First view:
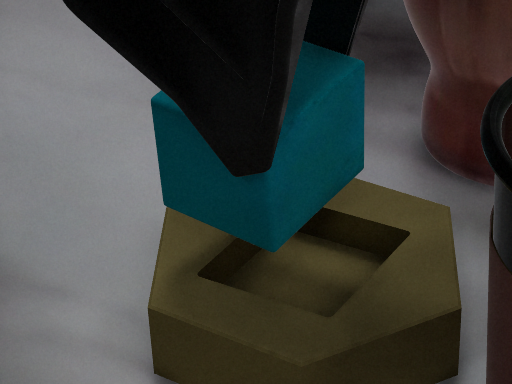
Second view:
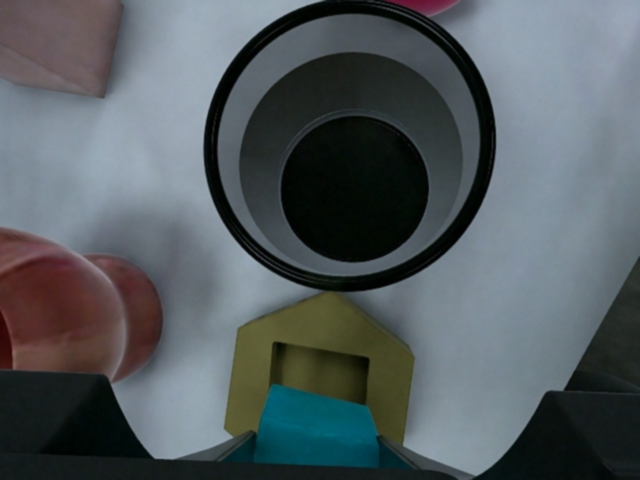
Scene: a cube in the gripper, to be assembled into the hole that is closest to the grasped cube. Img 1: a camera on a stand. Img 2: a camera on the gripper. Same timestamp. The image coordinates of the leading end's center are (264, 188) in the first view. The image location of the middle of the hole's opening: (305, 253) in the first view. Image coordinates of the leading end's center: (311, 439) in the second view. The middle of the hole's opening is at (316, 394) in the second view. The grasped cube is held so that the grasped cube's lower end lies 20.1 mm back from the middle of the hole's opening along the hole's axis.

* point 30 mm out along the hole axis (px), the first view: (303, 167)
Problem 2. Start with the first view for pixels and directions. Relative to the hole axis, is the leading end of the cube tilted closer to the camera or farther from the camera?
farther
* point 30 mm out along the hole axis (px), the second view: (308, 420)
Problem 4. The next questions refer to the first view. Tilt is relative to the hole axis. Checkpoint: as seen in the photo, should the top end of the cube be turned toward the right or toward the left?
right
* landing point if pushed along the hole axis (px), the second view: (317, 420)
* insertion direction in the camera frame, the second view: [0.11, 0.03, 0.99]
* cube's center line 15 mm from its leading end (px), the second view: (312, 456)
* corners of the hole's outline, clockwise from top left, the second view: (273, 341), (373, 357), (361, 449), (261, 429)
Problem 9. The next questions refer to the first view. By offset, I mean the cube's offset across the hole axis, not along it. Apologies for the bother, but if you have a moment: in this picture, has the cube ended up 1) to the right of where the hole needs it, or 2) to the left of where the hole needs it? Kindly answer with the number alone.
2
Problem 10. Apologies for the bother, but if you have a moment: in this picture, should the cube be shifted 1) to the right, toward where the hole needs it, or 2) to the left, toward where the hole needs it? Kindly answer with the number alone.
1
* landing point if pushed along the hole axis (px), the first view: (266, 244)
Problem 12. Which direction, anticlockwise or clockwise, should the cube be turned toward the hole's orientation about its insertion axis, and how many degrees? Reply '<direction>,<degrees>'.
anticlockwise,6
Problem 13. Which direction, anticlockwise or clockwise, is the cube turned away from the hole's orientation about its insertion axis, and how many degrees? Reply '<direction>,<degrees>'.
clockwise,6
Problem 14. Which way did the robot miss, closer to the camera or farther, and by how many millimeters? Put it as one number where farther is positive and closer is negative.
+5.0 mm
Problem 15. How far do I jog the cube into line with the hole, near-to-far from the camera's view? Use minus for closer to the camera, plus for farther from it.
-5.0 mm
